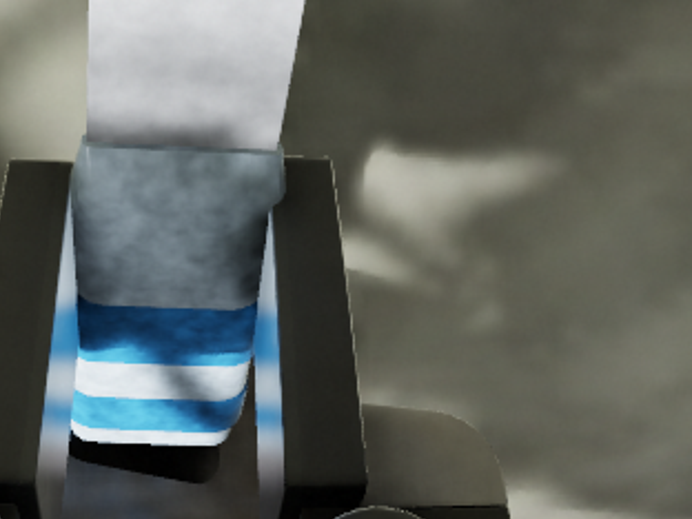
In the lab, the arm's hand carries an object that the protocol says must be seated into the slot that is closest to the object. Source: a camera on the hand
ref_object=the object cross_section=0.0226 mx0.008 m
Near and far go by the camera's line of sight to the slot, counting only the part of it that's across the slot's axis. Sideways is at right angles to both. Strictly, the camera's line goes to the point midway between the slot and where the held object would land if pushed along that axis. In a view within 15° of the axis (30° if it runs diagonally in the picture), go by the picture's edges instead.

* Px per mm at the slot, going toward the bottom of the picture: 7.3

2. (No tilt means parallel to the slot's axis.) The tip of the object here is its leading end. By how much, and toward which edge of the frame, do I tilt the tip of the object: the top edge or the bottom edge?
19° toward the top edge

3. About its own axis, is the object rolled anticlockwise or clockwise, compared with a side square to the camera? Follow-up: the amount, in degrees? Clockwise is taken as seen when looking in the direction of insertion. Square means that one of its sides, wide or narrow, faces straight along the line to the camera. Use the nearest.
5° anticlockwise
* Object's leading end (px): (149, 430)

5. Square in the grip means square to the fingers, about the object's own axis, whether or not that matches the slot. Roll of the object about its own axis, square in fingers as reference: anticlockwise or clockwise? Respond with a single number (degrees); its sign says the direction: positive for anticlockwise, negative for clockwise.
1
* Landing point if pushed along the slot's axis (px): (139, 439)
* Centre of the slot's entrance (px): (141, 442)
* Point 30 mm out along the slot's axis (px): (244, 350)
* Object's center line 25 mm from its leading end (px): (162, 320)
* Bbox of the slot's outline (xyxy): [59, 401, 219, 483]
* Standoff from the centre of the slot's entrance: 4 mm

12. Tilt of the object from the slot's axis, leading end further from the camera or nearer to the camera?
Further

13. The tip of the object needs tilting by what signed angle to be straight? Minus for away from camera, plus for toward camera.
+8°
